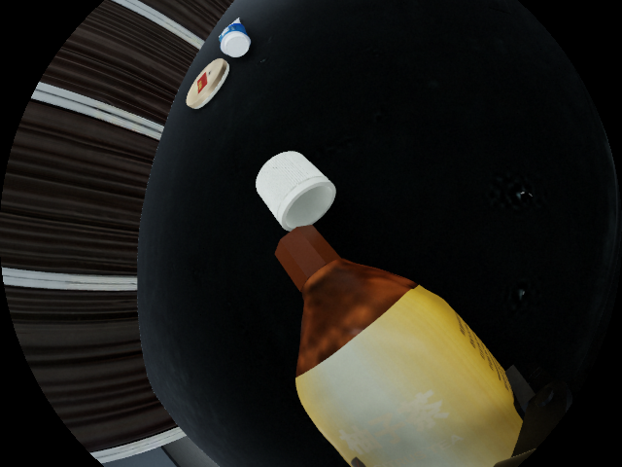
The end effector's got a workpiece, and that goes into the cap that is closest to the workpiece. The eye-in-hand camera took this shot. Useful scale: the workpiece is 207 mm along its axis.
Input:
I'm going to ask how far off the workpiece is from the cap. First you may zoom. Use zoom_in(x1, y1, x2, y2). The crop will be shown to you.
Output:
zoom_in(170, 190, 410, 430)
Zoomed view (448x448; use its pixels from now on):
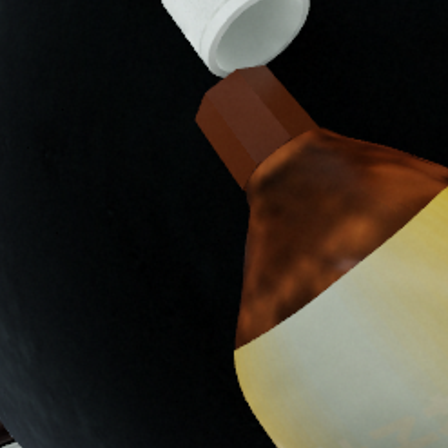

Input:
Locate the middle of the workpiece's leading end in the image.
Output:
[235, 99]

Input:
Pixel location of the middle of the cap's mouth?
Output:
[261, 34]

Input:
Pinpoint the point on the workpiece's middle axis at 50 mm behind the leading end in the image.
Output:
[363, 261]

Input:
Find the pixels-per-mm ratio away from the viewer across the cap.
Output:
2.1

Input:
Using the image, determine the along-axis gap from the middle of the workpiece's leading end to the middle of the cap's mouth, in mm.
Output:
4.2 mm

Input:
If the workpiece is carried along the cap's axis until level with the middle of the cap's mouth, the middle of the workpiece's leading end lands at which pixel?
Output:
[226, 87]

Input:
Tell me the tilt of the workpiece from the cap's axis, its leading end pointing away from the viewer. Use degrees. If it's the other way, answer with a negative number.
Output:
6

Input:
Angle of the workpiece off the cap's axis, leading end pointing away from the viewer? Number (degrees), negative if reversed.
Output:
6

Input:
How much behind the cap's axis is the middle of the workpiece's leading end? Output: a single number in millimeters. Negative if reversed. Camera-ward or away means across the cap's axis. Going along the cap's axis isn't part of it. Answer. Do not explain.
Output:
10.6

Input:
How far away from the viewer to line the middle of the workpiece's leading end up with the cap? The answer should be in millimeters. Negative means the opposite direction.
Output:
-10.6
